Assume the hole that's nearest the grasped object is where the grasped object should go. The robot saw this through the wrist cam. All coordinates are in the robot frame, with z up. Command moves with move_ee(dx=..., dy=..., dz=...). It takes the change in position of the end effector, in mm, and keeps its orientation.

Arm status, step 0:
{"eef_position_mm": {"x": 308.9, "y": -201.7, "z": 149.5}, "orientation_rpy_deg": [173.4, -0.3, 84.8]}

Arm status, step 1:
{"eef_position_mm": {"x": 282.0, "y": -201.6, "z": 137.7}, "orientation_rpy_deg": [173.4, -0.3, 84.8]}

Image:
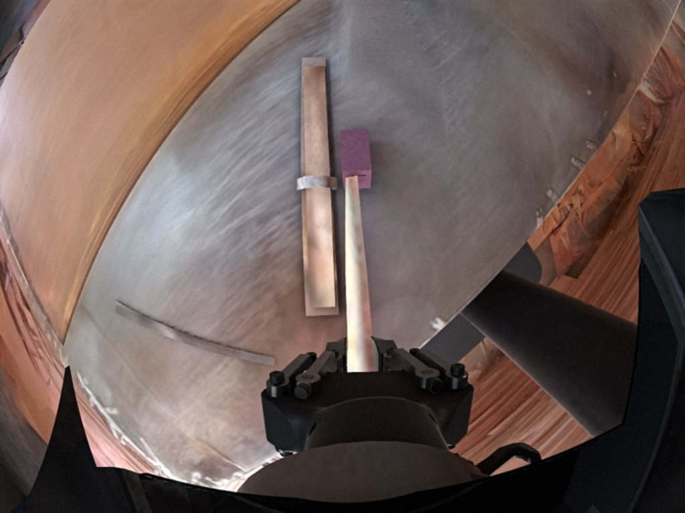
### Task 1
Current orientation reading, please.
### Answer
[173.4, -0.3, 84.8]
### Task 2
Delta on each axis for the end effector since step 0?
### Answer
{"x": -26.9, "y": 0.1, "z": -11.8}
